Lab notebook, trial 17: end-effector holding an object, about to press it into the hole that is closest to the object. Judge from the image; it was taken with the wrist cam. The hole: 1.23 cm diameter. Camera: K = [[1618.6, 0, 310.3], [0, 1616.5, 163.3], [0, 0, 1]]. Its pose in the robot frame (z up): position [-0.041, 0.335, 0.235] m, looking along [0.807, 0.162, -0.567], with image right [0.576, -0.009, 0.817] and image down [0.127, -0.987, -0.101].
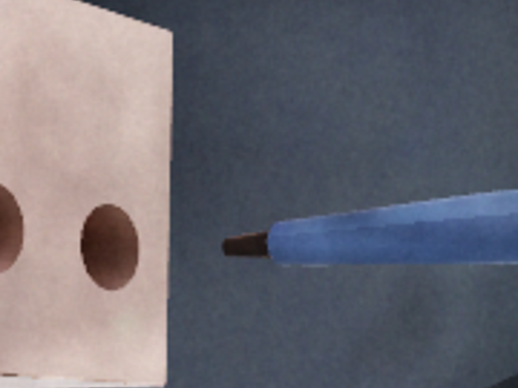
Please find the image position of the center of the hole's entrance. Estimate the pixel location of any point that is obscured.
(110, 247)
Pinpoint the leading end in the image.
(228, 247)
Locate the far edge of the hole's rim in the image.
(139, 244)
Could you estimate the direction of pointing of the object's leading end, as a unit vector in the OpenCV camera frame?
[-0.81, 0.09, 0.58]
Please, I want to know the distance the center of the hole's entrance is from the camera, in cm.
22.9 cm
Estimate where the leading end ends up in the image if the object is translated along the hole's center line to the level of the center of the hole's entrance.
(122, 257)
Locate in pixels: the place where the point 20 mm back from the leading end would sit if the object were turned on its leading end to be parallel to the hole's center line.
(351, 236)
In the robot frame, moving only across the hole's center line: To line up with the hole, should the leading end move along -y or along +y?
+y
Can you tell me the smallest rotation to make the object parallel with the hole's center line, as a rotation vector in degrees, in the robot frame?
[-1, 1, 0]
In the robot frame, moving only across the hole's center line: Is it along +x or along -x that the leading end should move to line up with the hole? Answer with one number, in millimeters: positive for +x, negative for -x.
-3
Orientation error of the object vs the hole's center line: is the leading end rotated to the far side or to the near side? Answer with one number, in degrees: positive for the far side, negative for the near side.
1
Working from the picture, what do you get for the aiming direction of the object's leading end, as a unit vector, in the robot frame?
[0.01, 0.02, -1.00]
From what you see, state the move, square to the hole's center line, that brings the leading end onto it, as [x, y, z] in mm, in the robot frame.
[-2.6, 1.2, 0.0]
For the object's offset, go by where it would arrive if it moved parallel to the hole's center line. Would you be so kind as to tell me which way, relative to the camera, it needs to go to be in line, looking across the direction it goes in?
Toward the camera
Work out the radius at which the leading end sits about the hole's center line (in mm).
3
